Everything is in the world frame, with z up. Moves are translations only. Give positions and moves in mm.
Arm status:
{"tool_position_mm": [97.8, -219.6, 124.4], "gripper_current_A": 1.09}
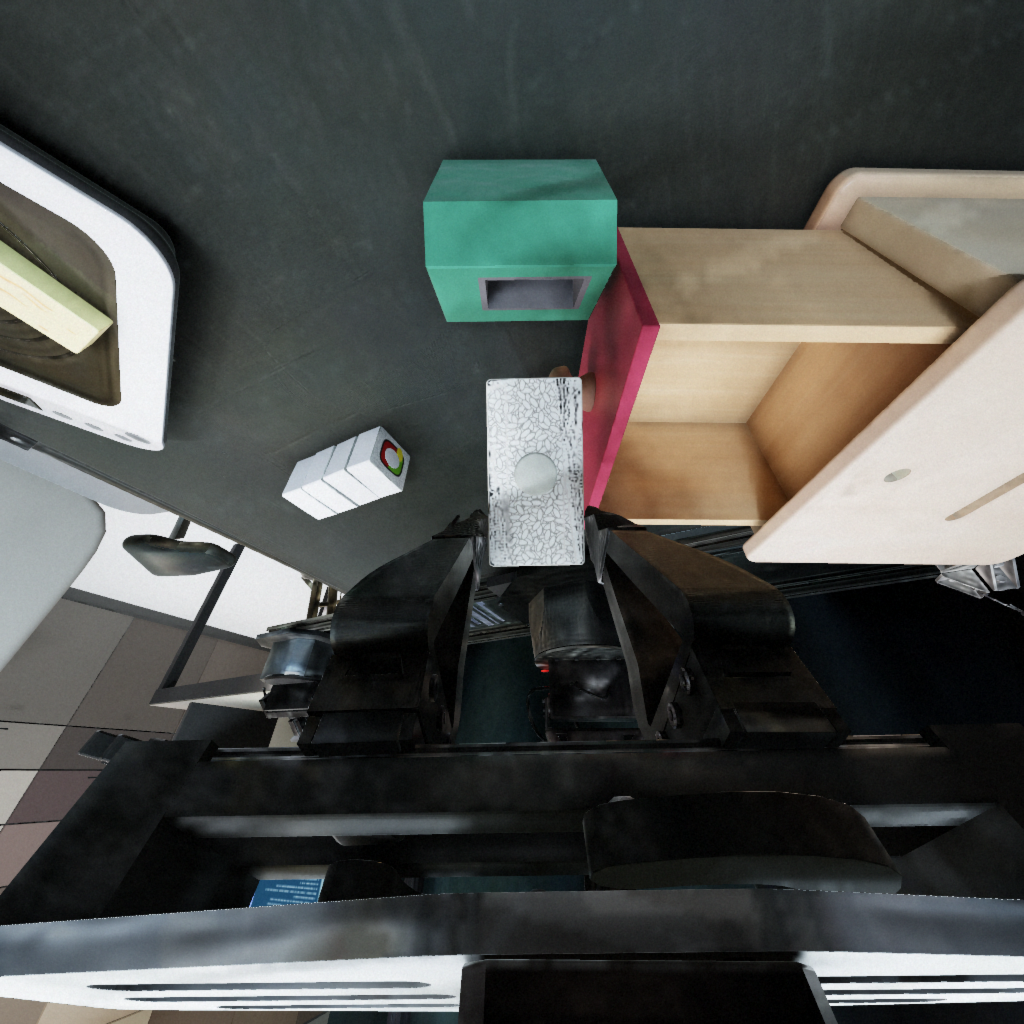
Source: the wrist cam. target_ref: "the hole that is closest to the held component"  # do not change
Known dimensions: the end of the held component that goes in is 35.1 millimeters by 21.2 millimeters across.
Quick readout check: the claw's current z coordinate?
124.4
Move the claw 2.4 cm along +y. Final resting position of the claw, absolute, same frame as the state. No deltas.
[97.8, -195.6, 124.4]
